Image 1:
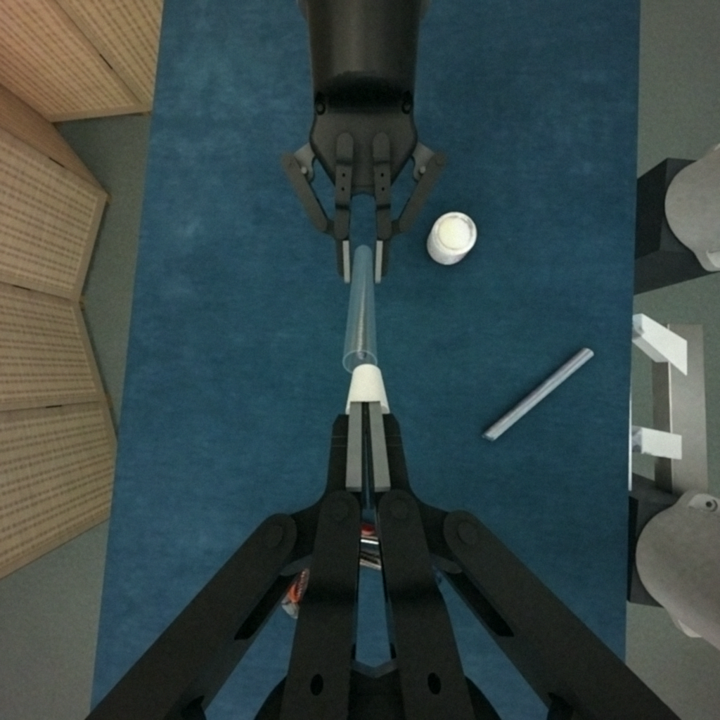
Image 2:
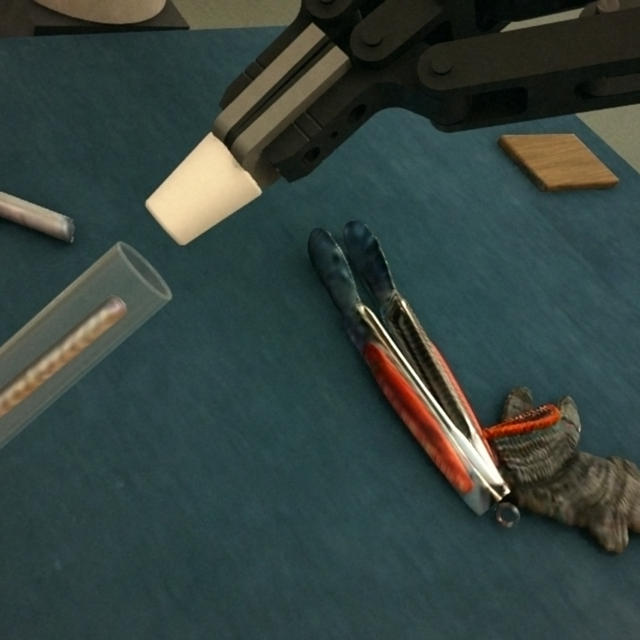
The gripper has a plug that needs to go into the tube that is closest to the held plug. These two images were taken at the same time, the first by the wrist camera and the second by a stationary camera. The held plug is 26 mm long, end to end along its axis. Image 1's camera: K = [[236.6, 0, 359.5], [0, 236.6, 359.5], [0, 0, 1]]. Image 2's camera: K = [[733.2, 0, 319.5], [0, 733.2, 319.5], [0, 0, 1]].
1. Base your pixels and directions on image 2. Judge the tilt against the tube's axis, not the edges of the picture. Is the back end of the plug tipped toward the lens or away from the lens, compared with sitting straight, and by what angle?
Away from the lens, 4°
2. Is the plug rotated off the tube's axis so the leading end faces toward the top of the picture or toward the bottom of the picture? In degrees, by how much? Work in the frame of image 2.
Up, 2 degrees
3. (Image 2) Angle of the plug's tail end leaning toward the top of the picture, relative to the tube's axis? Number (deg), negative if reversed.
-2
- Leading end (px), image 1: (366, 372)
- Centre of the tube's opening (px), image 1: (359, 363)
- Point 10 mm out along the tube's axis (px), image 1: (359, 375)
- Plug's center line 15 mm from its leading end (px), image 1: (367, 394)
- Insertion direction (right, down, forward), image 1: [0.02, -0.67, 0.74]
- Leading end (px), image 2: (163, 225)
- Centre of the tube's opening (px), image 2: (145, 269)
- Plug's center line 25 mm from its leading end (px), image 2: (234, 165)
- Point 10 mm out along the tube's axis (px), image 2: (172, 245)
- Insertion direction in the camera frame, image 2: [-0.75, 0.66, 0.07]
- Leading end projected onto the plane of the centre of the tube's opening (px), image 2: (130, 255)
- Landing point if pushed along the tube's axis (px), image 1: (366, 358)
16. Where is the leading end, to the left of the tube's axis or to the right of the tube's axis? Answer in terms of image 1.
Right
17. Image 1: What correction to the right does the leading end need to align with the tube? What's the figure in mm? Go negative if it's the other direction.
-4
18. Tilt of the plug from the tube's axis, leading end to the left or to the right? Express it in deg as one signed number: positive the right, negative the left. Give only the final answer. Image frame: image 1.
0
